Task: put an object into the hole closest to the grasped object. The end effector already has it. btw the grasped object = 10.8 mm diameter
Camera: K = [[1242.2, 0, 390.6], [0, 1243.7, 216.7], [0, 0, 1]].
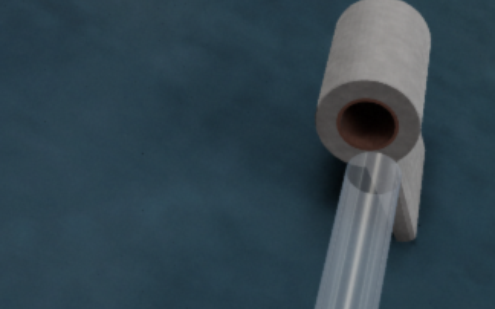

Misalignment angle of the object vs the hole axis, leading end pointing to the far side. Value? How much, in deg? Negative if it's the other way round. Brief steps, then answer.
If it were straight, the object would be seen about 37° from end-on
It's seen about 42° from end-on
Its back end leans 42 - 37 = 5° to the far side, so its leading end points to the near side
=> -5
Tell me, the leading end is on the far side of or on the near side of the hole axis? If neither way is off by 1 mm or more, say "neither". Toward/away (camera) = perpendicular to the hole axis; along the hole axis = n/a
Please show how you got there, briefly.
Leading end at (373, 173), hole at (367, 124)
Gap along the axis ≈ 20.1 mm
Pushed straight in, it lands at (382, 116)
Its miss has a component of 11.1 px to the near side
Scale that way ≈ 4.0 px/mm
Offset = 11.1 / 4.0 = 2.8 mm
=> near side
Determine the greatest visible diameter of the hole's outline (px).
55
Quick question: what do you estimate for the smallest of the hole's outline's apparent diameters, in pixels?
46
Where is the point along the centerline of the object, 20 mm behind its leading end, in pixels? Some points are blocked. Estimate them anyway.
(359, 245)
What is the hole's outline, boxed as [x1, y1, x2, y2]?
[340, 101, 395, 147]
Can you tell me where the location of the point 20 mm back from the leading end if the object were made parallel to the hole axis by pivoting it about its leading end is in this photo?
(363, 238)
